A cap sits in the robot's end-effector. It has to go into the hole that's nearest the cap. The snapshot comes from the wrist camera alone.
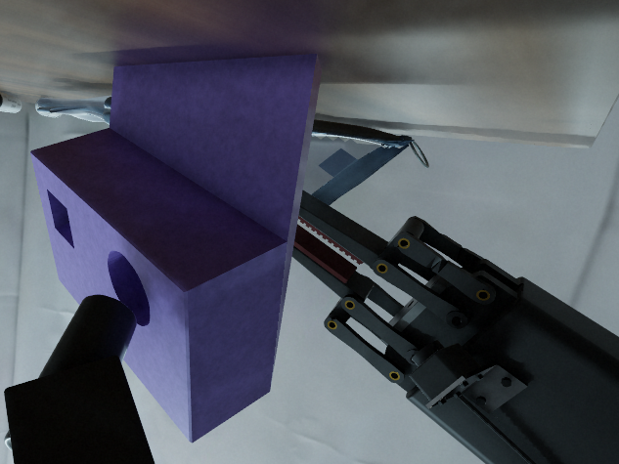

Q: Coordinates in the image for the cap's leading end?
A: (110, 312)

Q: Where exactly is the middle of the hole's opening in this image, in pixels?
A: (127, 288)

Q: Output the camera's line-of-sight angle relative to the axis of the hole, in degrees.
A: 71 degrees

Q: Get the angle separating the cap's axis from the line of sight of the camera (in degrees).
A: 60 degrees

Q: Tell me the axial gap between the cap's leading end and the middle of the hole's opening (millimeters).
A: 8.4 mm

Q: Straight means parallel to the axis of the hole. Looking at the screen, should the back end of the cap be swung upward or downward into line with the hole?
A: upward

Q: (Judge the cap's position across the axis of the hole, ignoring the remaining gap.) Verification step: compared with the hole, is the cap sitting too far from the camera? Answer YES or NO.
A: NO

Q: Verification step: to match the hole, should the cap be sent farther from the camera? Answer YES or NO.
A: YES

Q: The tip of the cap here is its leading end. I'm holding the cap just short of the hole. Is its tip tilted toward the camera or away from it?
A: Away from the camera.

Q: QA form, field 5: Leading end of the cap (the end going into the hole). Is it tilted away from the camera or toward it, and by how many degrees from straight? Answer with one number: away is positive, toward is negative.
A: 21°
